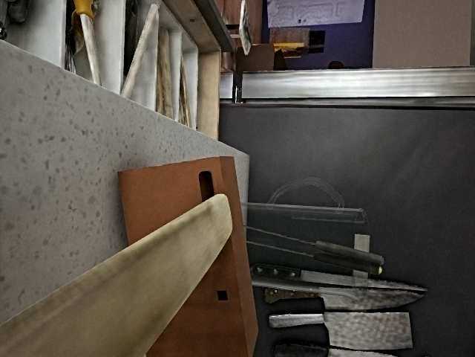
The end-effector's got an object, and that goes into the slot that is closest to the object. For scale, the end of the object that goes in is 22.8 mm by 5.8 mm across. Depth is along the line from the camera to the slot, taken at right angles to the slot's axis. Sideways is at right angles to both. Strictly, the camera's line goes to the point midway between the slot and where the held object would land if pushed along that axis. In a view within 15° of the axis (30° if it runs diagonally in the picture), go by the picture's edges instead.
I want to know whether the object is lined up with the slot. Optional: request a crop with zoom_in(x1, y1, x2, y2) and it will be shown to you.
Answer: zoom_in(170, 150, 300, 280)
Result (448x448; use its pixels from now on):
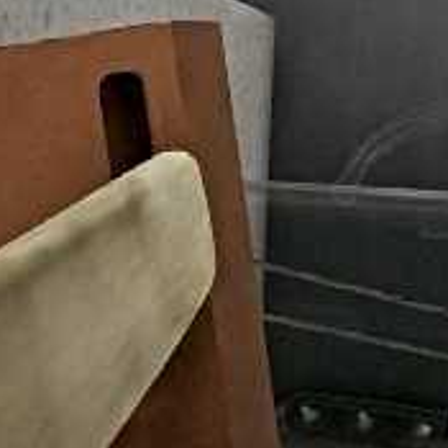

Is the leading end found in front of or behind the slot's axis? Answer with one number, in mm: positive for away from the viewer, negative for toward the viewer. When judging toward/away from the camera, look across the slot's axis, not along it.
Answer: -10

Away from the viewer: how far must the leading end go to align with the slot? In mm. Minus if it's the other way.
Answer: 10

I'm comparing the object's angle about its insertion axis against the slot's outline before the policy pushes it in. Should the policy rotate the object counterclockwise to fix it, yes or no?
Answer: No.

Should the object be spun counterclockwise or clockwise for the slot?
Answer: Clockwise

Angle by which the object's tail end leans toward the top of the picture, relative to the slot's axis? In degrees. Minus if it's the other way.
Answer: -3

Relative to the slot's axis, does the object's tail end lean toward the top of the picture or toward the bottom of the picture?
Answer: Down

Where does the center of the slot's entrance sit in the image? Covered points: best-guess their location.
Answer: (128, 144)

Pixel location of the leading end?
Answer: (194, 211)

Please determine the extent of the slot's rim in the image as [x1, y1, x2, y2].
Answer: [99, 71, 158, 215]

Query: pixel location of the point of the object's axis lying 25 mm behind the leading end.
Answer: (152, 252)

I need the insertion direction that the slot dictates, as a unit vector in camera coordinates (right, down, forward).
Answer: [0.20, -0.06, 0.98]

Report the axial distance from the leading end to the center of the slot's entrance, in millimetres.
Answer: 16
